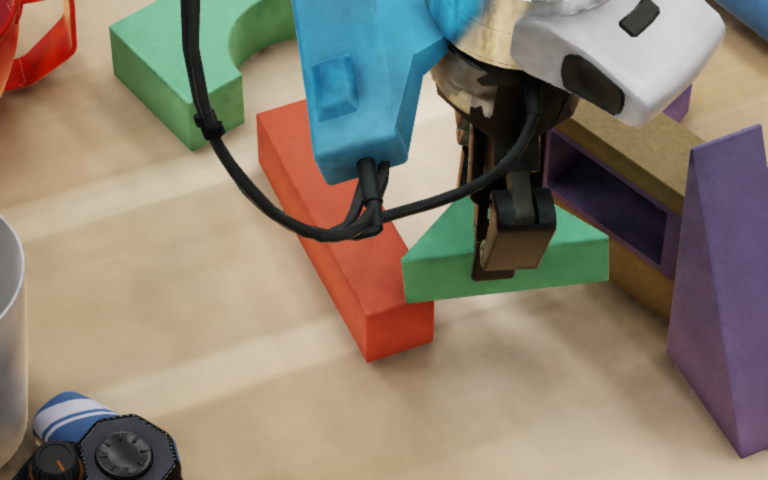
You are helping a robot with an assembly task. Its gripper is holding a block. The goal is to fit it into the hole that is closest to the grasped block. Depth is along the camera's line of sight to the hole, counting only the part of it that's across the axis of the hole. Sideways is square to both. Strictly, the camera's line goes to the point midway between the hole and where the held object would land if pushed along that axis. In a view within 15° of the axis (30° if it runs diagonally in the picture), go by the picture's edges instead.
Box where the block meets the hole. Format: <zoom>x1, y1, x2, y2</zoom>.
<zoom>380, 90, 700, 410</zoom>
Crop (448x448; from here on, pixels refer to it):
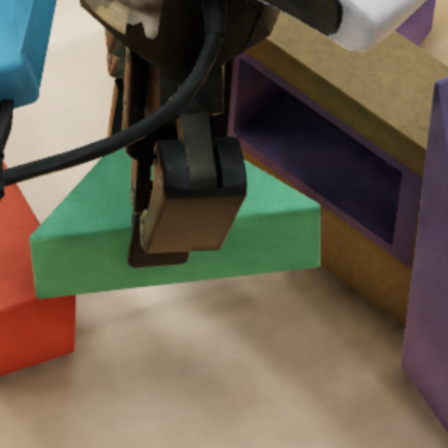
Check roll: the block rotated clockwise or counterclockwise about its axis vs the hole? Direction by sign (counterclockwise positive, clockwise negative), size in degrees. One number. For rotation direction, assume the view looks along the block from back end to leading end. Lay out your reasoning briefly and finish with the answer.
Across its leading end, its midline runs from [152, 134] to [322, 233]
Matched to the hole, that would run from [152, 134] to [322, 233]
So it's rolled about 0°
Final answer: 0
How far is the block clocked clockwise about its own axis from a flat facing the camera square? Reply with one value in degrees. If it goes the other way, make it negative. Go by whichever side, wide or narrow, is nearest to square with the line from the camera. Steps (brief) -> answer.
Across its leading end, its midline runs from [152, 134] to [322, 233]
Square to the camera, that would run from [157, 113] to [315, 253]
So it's rolled about 23° counterclockwise
Final answer: -23
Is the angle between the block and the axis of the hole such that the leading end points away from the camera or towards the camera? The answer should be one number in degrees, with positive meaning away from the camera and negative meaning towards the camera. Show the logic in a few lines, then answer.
If it were straight, the block would be seen about 59° from end-on
It's seen about 63° from end-on
Its back end leans 63 - 59 = 4° away from the camera, so its leading end points towards the camera
Final answer: -4
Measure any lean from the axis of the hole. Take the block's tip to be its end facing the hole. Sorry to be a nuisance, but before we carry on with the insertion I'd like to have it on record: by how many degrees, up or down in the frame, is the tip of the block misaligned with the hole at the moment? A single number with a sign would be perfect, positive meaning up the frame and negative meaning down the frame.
+9°
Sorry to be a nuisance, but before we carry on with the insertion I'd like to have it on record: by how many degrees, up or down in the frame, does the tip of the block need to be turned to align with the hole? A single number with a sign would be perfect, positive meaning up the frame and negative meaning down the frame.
-9°
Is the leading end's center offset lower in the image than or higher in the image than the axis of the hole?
higher
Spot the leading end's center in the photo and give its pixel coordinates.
[236, 183]
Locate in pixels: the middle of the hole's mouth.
[315, 151]
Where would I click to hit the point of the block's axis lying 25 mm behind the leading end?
[194, 231]
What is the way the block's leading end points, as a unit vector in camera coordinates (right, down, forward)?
[0.62, -0.67, 0.41]
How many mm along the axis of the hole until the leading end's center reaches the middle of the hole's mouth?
35.9 mm
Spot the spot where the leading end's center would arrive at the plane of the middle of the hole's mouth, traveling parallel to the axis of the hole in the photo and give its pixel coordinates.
[304, 129]
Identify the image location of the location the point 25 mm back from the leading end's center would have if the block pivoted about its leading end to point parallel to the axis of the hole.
[188, 221]
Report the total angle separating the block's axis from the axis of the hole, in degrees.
10°
